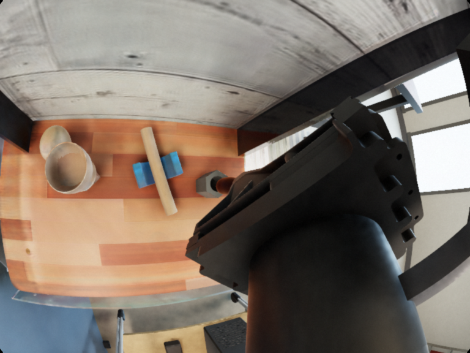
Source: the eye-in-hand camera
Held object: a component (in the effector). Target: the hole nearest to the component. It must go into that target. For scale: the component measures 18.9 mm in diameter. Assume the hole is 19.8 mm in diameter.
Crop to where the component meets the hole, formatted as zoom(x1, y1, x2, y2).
zoom(180, 140, 280, 240)
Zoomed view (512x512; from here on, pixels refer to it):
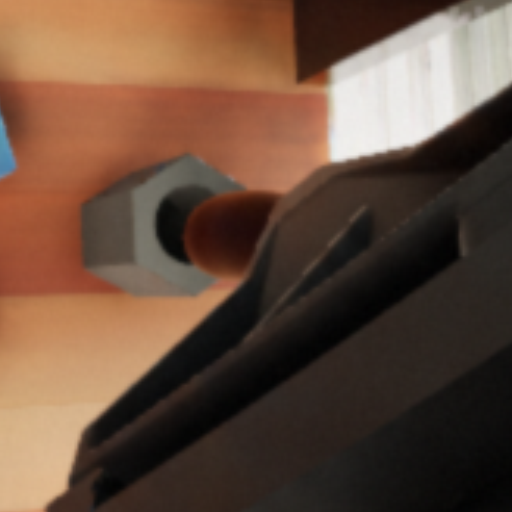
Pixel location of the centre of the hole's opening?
(192, 224)
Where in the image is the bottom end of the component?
(218, 237)
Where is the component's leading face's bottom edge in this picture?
(224, 276)
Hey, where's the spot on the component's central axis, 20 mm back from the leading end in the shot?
(255, 235)
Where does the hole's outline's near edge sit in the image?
(155, 230)
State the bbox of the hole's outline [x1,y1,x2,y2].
[154, 184, 229, 264]
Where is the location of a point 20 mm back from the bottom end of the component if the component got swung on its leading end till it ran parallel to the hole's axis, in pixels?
(258, 232)
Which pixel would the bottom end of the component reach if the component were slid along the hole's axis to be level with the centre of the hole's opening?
(176, 243)
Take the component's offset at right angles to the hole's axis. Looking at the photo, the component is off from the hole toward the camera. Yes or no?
Yes
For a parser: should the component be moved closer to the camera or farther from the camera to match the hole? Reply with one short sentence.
It should be moved farther from the camera.
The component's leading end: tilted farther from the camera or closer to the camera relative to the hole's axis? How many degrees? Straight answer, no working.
farther, 2 degrees
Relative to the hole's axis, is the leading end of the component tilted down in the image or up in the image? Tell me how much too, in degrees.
up, 2 degrees
